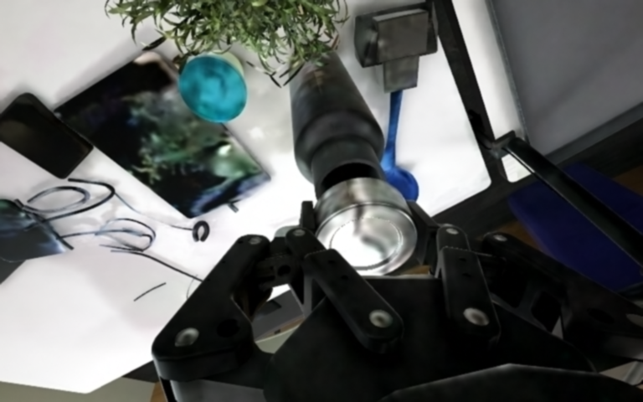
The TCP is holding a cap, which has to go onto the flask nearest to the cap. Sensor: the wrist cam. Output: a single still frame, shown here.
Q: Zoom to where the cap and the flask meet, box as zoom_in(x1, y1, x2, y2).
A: zoom_in(290, 150, 450, 310)
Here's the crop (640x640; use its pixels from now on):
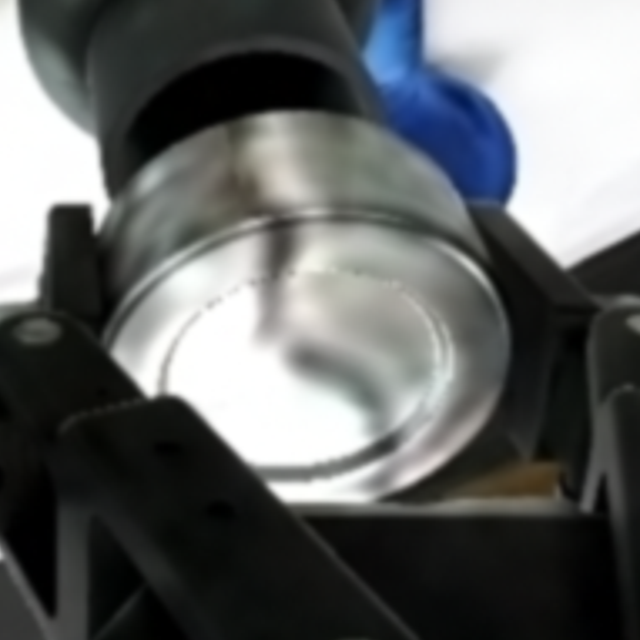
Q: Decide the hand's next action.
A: Swing the cap's rear end 7° away from the viewer, pivoting on its leading end. Move the cap 1 mm to the right. Then push it straight on.
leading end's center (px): [276, 272]
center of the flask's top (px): [246, 158]
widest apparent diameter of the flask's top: 293 px
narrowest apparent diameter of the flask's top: 219 px
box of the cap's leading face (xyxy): [87, 108, 466, 406]
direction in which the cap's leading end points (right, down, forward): [-0.05, -0.58, 0.81]
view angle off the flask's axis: 41°
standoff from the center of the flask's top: 27 mm
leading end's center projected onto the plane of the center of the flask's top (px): [241, 158]
